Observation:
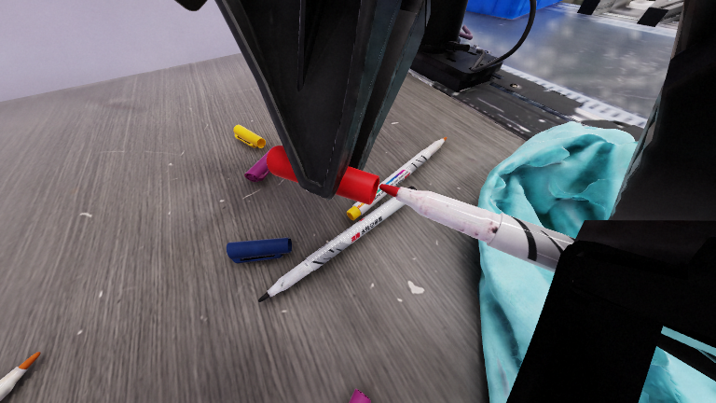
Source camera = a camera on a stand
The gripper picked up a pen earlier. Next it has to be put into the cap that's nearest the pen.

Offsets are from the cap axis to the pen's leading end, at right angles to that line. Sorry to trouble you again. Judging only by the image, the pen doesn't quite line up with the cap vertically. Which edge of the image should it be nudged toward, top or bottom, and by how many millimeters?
Bottom, 2.2 mm

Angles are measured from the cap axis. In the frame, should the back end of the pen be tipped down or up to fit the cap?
up

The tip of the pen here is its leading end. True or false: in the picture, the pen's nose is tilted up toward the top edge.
True

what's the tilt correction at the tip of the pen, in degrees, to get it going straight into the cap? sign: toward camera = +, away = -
+7.9°
